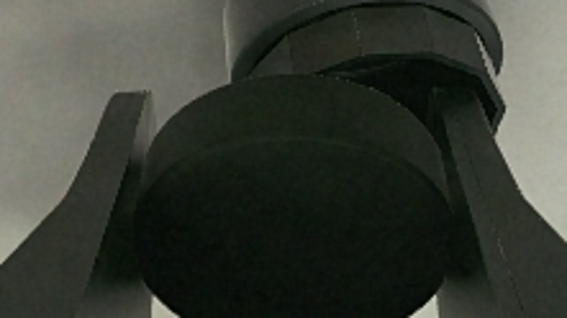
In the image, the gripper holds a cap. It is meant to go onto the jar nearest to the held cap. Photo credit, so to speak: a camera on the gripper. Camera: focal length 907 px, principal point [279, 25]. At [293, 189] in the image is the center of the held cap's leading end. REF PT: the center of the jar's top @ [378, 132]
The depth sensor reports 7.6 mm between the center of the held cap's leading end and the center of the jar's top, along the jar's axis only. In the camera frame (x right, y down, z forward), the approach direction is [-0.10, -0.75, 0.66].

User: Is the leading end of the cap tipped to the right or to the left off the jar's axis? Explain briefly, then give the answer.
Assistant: Leading end at [293, 189]
10 mm back along its center line: [293, 238]
If it were straight, that would be at [300, 247]
The difference has a component of 5.3 px to the left
At about 6.71 px/mm, that's 5.3 / 6.71 = 0.8 mm
Its back end leans asin(0.8 / 10) = 5° that way, so its leading end points to the right
Answer: Right

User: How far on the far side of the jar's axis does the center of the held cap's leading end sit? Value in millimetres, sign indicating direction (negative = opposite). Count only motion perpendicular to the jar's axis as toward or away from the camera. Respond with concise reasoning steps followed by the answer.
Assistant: Leading end at [293, 189], jar at [378, 132]
Gap along the axis ≈ 7.6 mm
Pushed straight on, it lands at [288, 148]
Its miss has a component of 1.3 px further from the camera
Scale that way ≈ 3.42 px/mm
Offset = 1.3 / 3.42 = 0.4 mm
Answer: +0.4

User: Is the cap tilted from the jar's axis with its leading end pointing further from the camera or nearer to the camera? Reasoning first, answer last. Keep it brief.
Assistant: If it were straight, the cap would be seen about 59° from end-on
It's seen about 46° from end-on
Its back end leans 59 - 46 = 13° nearer to the camera, so its leading end points further from the camera
Answer: Further
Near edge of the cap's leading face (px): [271, 72]
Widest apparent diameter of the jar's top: 253 px
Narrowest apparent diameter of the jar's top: 141 px
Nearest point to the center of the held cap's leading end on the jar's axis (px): [386, 172]
